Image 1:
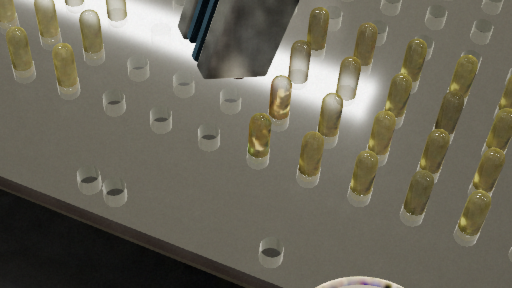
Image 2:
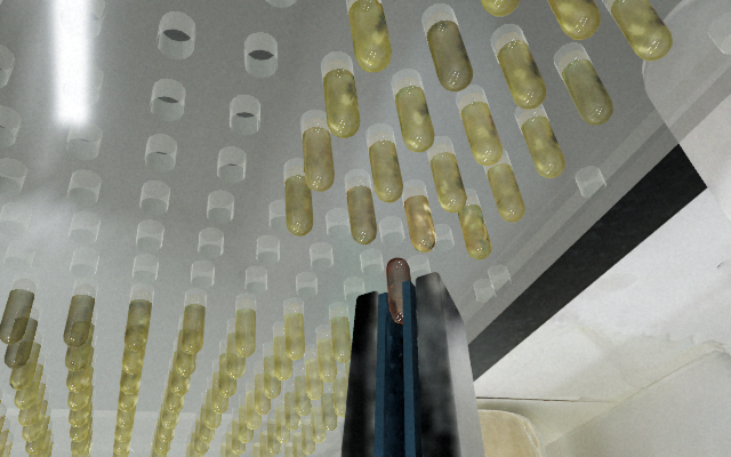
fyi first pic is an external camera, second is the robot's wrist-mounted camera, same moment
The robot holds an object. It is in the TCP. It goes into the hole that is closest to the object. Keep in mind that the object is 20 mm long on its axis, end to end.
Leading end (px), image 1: (236, 76)
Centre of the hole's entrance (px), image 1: (230, 94)
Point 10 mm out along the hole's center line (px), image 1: (231, 71)
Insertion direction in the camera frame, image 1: [-0.04, 0.61, 0.79]
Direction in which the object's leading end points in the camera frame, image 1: [-0.18, 0.65, 0.74]
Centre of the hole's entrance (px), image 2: (393, 239)
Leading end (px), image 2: (396, 260)
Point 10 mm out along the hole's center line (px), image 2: (398, 269)
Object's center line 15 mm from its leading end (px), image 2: (401, 306)
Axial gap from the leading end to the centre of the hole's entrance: 8.0 mm
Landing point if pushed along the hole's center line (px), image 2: (392, 235)
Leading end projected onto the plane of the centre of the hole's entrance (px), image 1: (235, 94)

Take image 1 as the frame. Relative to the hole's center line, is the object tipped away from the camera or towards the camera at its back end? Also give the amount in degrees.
Away, 4 degrees

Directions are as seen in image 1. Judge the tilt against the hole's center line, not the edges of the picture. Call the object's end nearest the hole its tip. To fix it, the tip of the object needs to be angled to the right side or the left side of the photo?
It needs to be angled to the right side.

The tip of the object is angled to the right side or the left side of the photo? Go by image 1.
It is angled to the left side.
